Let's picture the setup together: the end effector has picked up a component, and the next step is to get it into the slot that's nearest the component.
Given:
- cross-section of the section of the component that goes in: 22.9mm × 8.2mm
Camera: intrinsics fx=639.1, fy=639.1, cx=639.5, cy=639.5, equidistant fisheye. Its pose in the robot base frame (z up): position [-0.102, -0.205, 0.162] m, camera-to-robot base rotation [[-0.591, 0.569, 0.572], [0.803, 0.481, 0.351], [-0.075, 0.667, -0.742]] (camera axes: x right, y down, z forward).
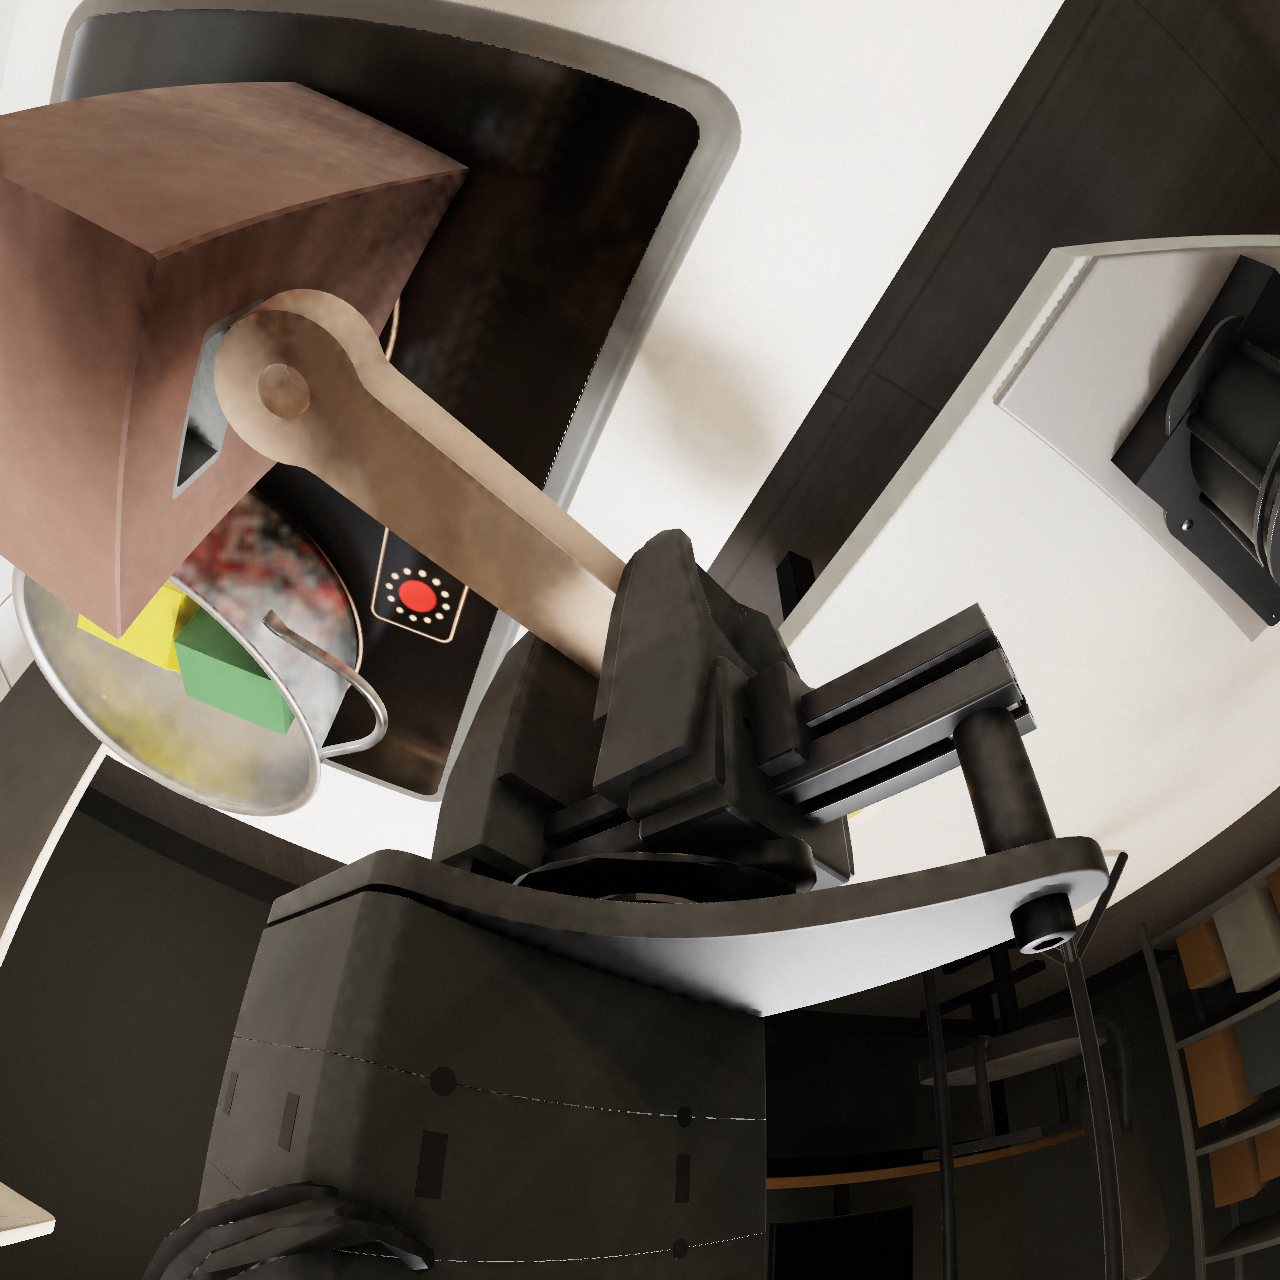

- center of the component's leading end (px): [235, 330]
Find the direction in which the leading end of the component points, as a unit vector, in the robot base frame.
[-0.19, -0.98, 0.08]
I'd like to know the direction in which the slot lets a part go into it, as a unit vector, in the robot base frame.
[0.00, -1.00, 0.00]
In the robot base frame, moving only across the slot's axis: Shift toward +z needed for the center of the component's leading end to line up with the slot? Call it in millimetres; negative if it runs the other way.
-0.3
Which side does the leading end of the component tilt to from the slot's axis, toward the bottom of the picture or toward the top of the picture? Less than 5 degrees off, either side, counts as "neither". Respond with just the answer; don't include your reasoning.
up
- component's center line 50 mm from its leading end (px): [514, 547]
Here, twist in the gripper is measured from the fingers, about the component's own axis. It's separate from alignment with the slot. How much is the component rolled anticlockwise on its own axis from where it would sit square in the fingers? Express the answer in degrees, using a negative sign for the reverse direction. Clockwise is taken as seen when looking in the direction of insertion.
3
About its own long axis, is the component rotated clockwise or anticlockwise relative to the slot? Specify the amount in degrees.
anticlockwise, 1 degree
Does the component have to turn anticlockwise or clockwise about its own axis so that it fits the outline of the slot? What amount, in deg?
clockwise, 1 degree
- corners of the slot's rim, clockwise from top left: [206, 339], [257, 310], [218, 451], [176, 489]
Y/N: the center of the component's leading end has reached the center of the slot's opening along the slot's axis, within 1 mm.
yes
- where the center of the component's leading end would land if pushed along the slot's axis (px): [232, 328]
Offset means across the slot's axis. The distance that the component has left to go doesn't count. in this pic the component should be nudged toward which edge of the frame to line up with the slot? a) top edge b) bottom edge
b
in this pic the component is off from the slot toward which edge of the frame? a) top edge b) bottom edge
a
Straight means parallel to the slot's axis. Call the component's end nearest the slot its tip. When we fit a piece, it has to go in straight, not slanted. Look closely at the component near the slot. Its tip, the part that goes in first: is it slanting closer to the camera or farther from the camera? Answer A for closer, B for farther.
A
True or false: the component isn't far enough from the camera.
True
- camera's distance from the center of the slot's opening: 9.8 cm
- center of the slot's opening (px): [212, 402]
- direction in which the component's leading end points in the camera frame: [-0.68, -0.53, -0.51]
